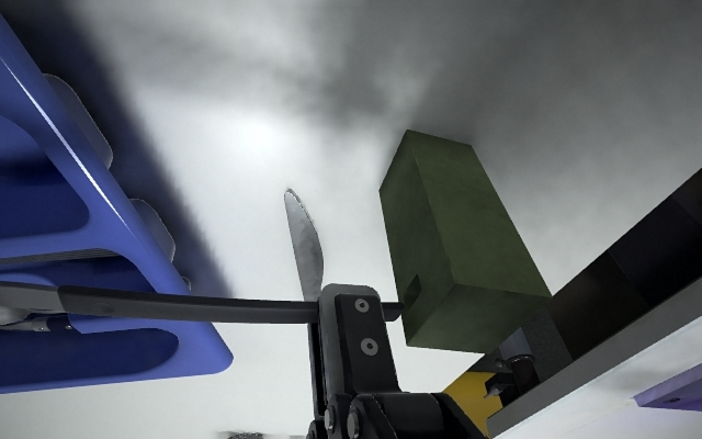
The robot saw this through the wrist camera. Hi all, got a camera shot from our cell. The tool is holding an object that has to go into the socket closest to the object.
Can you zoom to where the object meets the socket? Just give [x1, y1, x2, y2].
[340, 250, 490, 400]
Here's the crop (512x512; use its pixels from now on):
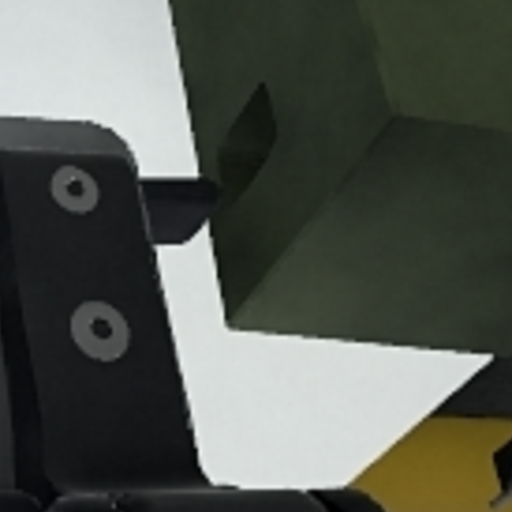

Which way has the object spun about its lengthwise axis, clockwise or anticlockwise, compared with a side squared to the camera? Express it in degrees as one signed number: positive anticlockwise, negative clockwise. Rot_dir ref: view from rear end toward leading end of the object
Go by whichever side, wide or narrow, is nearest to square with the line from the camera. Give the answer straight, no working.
32

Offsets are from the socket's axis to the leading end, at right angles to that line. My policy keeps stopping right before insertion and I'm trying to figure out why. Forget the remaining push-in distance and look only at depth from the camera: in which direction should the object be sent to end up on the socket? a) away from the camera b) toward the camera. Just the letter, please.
b

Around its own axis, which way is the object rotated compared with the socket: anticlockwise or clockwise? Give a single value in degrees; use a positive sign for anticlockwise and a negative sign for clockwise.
-1

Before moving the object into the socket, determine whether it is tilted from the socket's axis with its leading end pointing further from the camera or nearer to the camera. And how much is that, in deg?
4° further

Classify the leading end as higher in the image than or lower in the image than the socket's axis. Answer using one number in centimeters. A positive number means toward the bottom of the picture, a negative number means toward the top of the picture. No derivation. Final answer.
0.79
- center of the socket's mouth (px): (246, 146)
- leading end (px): (207, 213)
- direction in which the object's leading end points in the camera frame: [0.94, 0.12, 0.32]
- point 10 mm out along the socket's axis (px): (164, 135)
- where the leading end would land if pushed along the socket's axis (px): (225, 215)
